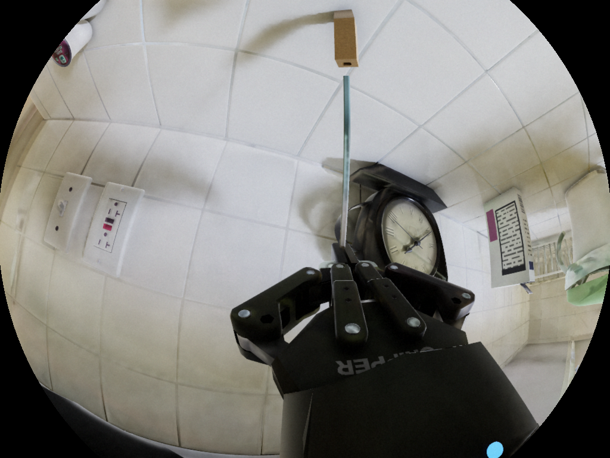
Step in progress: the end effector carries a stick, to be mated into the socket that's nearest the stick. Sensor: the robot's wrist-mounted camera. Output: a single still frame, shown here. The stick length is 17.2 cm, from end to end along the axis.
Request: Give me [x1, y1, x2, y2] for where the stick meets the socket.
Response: [290, 30, 390, 130]
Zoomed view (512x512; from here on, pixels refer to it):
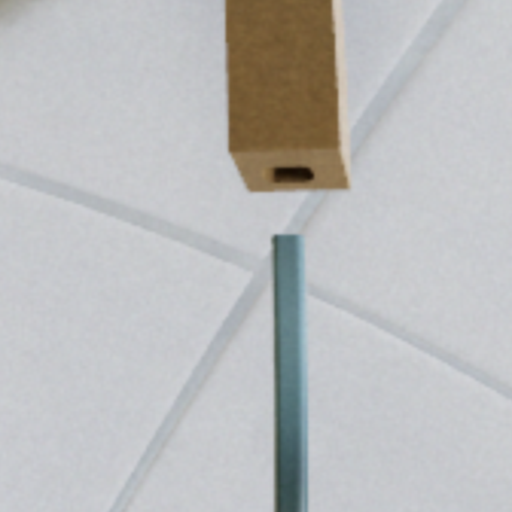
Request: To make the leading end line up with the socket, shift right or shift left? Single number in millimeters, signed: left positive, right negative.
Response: -0.2
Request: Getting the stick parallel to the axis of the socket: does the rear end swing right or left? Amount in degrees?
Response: 1° left
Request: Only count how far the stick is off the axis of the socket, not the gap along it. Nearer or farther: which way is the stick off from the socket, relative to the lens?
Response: Farther
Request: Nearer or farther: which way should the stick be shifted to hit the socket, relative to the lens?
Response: Nearer
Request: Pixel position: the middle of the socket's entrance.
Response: (288, 174)
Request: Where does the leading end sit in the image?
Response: (288, 237)
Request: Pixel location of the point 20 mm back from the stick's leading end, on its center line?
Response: (290, 370)
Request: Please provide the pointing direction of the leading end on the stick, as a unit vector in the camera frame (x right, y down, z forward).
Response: [0.00, -0.94, -0.33]
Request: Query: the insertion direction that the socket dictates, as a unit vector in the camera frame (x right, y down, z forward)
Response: [0.02, -0.95, -0.32]
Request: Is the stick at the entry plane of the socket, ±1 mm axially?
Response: no
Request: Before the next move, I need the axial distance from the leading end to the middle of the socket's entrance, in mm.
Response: 9.4
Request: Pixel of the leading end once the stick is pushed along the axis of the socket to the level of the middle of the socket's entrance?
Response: (287, 180)
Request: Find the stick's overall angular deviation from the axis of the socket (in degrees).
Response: 1
